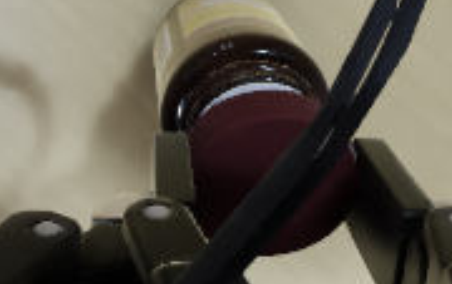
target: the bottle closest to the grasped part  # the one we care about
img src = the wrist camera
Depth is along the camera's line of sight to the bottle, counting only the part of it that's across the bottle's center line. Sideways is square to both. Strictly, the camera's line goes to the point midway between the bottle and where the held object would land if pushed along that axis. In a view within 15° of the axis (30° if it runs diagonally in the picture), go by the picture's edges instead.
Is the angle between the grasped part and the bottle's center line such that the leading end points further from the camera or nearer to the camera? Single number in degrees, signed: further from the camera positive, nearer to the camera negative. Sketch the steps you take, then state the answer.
If it were straight, the grasped part would be seen about 28° from end-on
It's seen about 38° from end-on
Its tail end leans 38 - 28 = 10° further from the camera, so its leading end points nearer to the camera
So: -10
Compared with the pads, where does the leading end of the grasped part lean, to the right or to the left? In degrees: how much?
Can't tell exactly from this view: somewhere between 5° left and 29° right. I'd look again from closer, or from another side.
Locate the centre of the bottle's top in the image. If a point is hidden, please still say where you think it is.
(260, 151)
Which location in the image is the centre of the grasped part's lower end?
(263, 162)
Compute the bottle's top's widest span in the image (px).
146 px
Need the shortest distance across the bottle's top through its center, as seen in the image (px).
130 px
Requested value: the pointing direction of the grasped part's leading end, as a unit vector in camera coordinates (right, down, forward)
[0.00, -0.53, 0.85]
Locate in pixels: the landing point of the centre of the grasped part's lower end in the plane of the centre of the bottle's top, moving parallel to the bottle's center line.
(259, 152)
